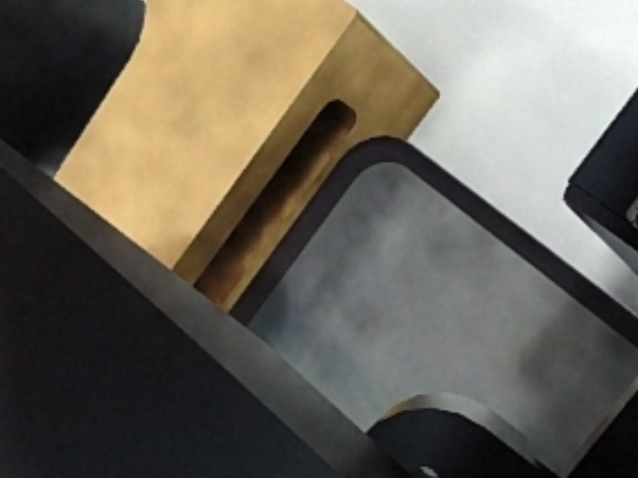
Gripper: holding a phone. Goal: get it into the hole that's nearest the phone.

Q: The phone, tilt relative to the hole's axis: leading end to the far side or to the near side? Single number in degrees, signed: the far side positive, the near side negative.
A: 9
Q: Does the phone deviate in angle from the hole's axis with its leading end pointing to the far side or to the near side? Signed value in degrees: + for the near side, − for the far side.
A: -9
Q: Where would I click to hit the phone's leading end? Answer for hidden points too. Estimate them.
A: [266, 273]
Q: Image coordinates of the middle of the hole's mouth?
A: [228, 267]
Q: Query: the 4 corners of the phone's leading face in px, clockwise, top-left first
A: [351, 135], [372, 149], [189, 399], [161, 395]
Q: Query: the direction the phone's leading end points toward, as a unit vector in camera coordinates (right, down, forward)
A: [-0.65, -0.59, 0.47]
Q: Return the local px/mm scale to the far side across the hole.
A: 2.2
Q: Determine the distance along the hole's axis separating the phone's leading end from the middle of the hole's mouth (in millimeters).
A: 8 mm
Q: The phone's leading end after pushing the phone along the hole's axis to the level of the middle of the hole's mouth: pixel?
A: [241, 251]
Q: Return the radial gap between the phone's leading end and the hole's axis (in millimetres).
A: 4 mm
